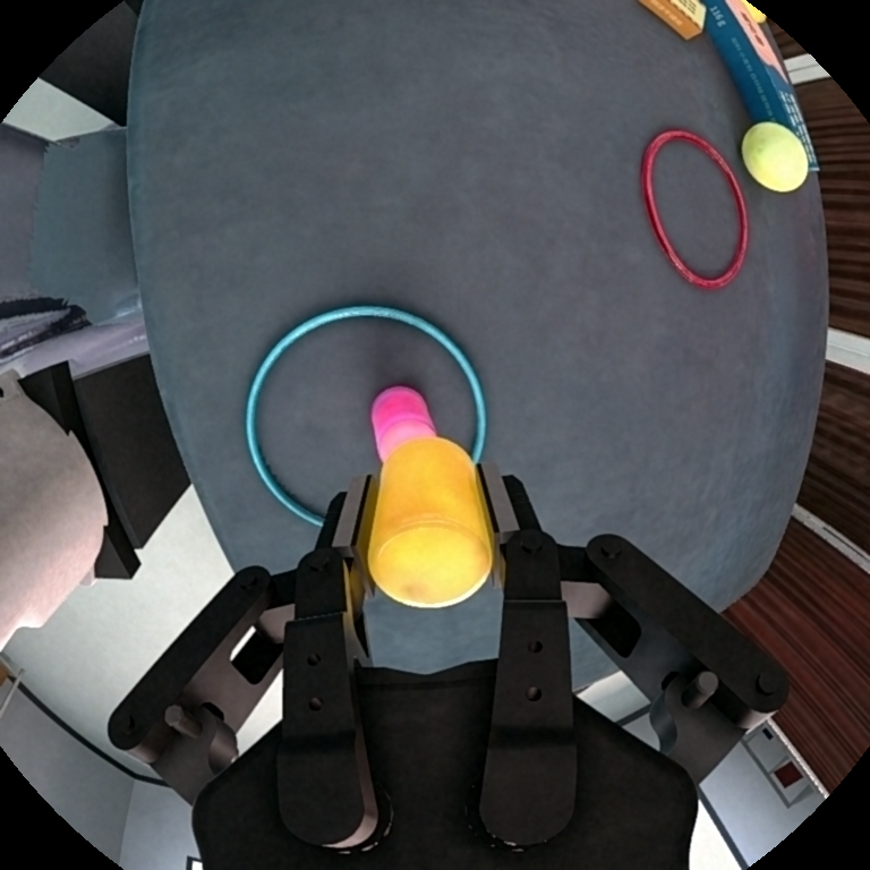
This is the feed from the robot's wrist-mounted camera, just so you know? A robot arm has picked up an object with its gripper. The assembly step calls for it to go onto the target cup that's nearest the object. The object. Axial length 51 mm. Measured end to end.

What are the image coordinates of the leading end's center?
[428, 481]

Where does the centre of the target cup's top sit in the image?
[409, 449]

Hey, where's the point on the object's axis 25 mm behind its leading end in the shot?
[429, 516]

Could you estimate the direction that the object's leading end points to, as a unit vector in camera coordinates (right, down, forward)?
[-0.02, -0.36, 0.93]

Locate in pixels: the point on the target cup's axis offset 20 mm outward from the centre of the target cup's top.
[415, 467]

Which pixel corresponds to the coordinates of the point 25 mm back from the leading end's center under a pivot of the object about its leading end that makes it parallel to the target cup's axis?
[440, 515]

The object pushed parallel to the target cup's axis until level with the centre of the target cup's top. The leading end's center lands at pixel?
[418, 452]

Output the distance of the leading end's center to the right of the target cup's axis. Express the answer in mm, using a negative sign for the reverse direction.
3.3

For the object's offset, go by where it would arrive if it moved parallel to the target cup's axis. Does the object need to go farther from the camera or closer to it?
Closer to the camera, by 3.0 mm.

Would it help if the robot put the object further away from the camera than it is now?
No

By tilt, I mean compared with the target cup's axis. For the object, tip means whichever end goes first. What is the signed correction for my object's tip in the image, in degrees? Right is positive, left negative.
-9°

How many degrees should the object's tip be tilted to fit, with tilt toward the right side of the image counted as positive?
-9°
